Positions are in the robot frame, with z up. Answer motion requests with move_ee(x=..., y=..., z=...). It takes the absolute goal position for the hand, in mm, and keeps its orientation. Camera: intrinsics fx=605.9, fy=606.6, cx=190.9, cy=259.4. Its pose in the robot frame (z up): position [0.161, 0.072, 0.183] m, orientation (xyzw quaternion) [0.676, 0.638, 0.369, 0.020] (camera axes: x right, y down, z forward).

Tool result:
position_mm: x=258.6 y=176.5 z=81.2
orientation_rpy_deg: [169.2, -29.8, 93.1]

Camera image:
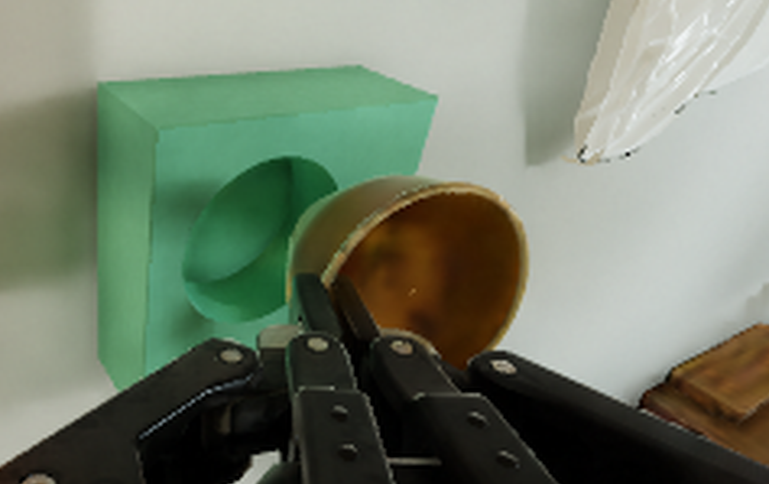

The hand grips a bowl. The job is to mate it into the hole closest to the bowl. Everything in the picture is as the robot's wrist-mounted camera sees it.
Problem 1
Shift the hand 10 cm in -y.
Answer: move_ee(x=258.6, y=76.5, z=81.2)
